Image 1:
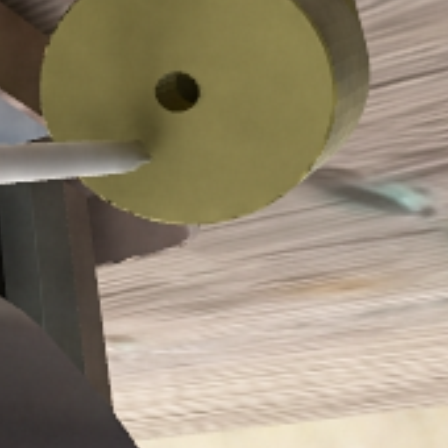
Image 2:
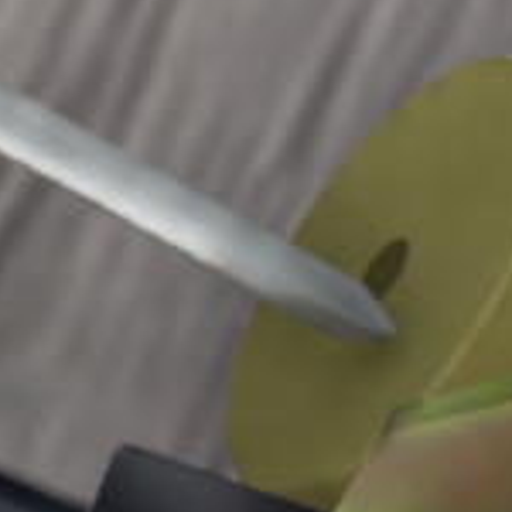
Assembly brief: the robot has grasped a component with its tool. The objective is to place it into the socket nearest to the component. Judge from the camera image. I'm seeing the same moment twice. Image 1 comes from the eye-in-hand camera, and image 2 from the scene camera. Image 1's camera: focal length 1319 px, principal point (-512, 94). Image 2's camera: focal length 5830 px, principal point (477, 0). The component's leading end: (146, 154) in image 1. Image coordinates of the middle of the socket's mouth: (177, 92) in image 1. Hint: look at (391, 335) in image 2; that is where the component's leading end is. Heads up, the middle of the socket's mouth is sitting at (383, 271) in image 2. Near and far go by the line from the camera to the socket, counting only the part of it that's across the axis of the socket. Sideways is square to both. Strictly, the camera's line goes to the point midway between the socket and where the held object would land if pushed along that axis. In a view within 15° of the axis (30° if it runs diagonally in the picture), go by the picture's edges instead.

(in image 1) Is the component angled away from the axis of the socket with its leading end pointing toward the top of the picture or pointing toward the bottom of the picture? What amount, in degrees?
down, 8°
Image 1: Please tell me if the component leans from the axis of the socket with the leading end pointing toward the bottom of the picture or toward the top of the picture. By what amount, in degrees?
down, 8°
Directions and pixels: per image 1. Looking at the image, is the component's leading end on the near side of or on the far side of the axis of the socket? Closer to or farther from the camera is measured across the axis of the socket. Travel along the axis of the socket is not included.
far side
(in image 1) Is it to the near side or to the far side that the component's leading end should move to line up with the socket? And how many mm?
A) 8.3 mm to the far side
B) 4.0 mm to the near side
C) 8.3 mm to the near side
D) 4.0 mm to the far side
C
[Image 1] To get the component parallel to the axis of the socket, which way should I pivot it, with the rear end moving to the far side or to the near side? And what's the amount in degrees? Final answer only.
0°
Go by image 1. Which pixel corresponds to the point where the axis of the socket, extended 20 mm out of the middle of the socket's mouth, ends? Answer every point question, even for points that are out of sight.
(138, 107)
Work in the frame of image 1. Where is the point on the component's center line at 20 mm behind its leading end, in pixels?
(97, 158)
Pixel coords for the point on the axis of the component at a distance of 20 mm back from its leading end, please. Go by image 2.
(176, 216)
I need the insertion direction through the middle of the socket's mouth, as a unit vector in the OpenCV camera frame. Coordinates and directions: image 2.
[0.76, 0.52, 0.39]
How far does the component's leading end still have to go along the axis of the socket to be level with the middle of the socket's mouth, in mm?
0.7 mm
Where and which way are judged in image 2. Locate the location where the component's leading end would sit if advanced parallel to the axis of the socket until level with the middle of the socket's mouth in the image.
(398, 340)
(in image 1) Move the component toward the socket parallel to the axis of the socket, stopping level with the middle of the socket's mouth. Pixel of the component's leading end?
(147, 154)
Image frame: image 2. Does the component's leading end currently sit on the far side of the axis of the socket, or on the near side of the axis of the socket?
near side
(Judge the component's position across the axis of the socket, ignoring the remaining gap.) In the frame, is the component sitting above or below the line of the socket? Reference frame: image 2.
Below
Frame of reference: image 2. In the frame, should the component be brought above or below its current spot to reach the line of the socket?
Above
